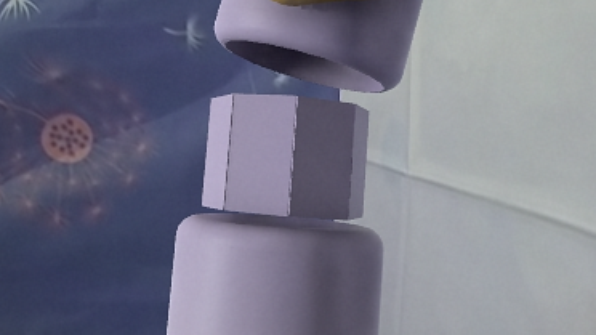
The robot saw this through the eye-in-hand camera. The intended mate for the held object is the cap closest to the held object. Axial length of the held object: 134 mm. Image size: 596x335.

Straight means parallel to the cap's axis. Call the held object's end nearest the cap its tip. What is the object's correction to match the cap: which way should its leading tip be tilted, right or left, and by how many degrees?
Right, 11 degrees
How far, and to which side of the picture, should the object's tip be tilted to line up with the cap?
11° to the right
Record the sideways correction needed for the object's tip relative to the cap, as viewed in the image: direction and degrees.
Right, 11°
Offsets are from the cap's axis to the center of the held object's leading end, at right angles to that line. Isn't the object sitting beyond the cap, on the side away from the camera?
No
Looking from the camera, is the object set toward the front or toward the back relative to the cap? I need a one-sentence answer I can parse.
It is set toward the front.
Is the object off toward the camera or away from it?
toward
